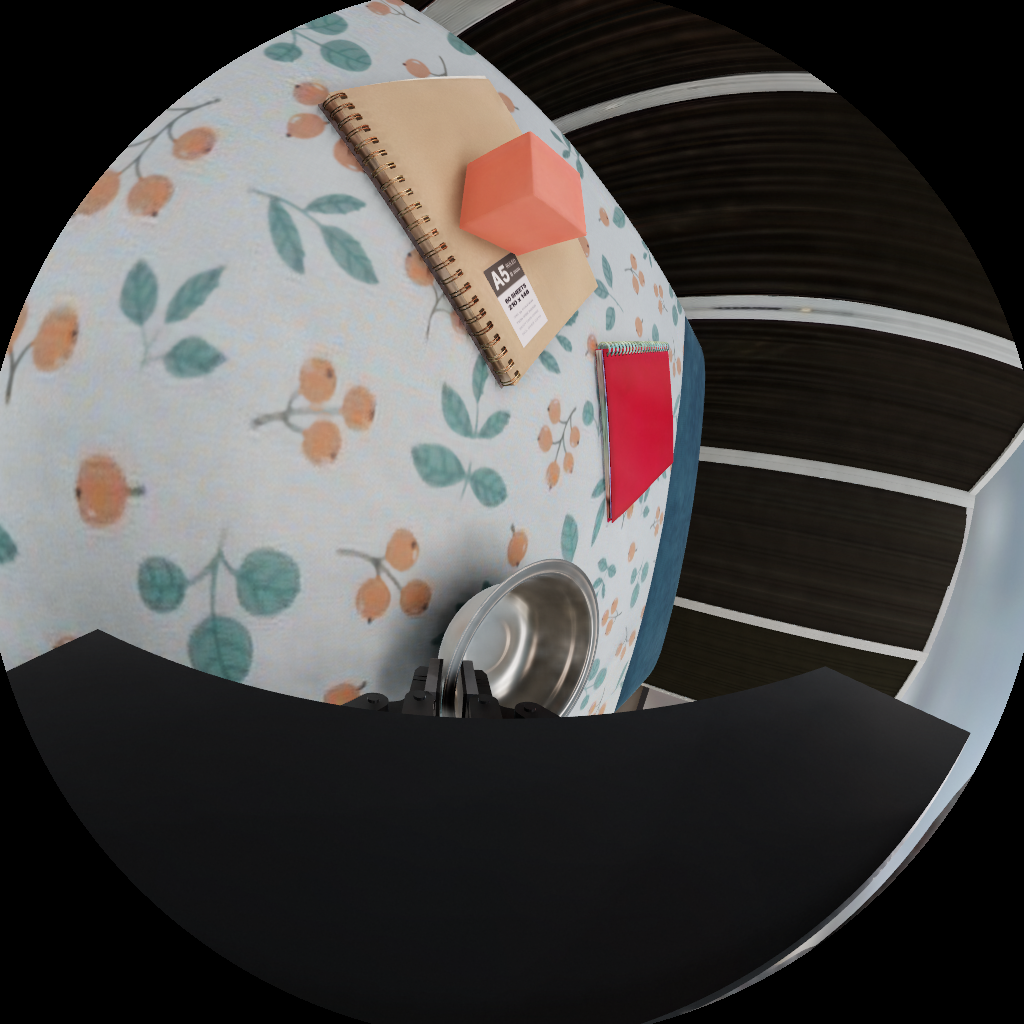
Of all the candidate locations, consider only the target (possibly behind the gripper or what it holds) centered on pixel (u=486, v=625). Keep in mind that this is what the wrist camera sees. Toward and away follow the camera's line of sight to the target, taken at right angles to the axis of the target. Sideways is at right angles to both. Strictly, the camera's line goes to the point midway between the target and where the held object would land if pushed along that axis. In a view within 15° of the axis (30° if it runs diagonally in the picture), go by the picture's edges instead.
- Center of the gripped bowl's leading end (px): [485, 645]
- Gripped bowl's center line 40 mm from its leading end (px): [530, 667]
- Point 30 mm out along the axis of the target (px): [521, 641]
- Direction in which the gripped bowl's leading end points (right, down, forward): [-0.71, -0.08, 0.70]
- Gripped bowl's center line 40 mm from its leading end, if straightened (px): [534, 670]
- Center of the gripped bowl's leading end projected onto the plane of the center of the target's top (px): [478, 642]
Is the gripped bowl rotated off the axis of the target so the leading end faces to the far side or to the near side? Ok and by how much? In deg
Far side, 7 deg
